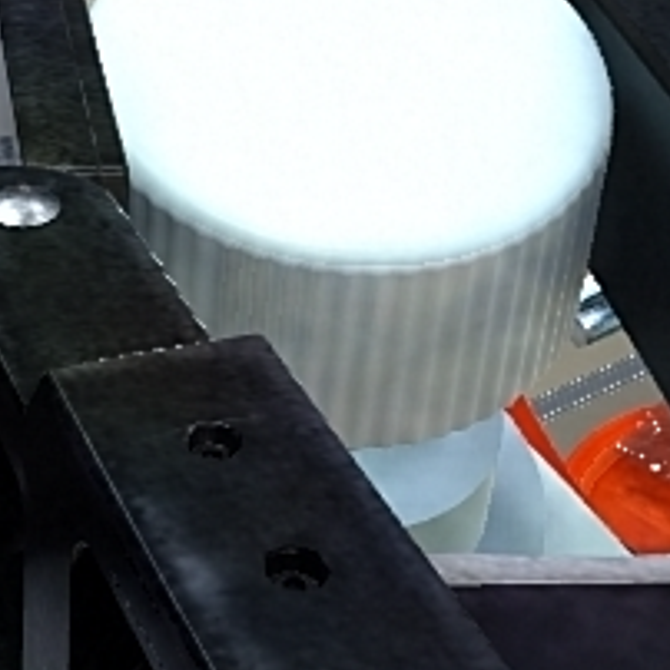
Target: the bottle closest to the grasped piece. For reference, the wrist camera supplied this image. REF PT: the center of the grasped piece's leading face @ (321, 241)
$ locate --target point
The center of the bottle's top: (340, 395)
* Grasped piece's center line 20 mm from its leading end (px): (339, 61)
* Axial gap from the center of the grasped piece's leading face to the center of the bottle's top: 0.0228 m

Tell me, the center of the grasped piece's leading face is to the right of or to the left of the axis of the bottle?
Left

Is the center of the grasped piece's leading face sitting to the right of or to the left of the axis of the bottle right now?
Left

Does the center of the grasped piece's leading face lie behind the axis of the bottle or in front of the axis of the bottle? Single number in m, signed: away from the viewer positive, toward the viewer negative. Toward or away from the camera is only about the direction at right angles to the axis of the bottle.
-0.0042

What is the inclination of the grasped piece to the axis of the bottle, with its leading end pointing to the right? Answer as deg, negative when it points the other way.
1

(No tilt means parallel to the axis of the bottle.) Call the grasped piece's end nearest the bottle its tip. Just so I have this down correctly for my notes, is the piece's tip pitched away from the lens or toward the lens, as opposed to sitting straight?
Away

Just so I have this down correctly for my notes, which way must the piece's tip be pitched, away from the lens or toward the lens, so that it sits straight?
Toward
